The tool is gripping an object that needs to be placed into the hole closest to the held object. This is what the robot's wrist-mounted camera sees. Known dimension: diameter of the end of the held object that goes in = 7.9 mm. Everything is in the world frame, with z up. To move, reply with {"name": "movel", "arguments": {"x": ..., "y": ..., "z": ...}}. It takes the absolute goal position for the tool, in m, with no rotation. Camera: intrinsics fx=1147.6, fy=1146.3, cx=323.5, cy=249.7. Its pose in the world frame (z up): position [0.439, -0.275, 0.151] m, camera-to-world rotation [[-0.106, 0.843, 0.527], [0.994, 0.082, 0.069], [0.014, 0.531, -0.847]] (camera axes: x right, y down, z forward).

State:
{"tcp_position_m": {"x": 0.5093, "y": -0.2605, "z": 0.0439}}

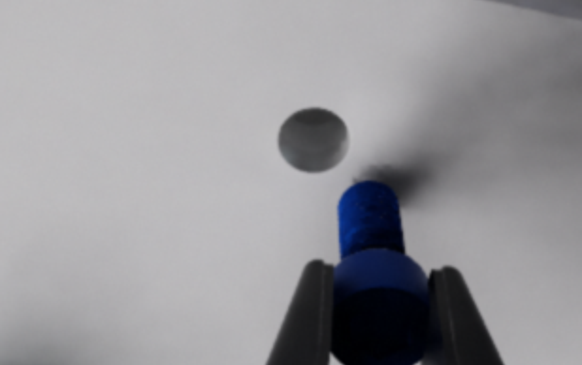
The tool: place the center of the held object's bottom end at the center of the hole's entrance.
{"name": "movel", "arguments": {"x": 0.5016, "y": -0.2683, "z": 0.0423}}
